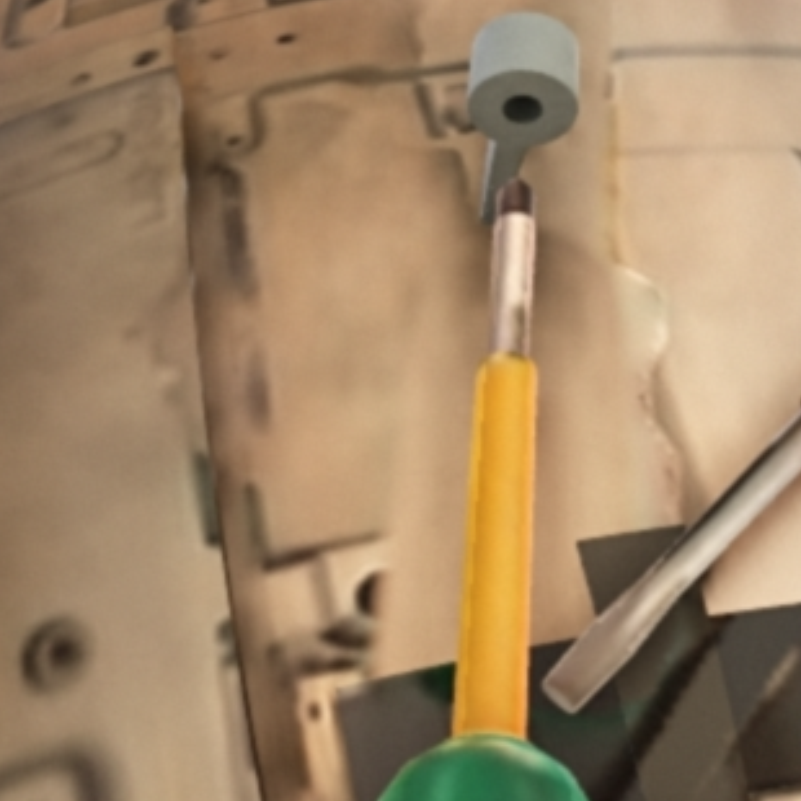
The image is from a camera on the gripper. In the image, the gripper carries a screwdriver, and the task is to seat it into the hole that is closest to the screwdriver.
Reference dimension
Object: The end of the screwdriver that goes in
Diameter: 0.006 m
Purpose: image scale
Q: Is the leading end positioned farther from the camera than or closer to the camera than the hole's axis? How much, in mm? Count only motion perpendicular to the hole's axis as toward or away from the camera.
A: 2.5 mm farther

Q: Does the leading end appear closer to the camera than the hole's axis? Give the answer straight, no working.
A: No

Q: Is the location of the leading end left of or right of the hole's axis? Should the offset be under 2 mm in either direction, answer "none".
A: none

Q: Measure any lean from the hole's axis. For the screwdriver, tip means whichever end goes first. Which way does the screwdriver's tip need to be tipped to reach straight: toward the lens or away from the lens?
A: Toward the lens, by 10°.
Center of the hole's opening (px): [522, 109]
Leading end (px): [517, 181]
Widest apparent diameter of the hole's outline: 41 px
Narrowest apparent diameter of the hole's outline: 29 px
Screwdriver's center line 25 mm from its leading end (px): [512, 268]
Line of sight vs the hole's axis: 38 degrees
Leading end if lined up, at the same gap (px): [519, 171]
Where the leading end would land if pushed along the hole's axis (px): [520, 120]
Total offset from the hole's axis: 2.5 mm
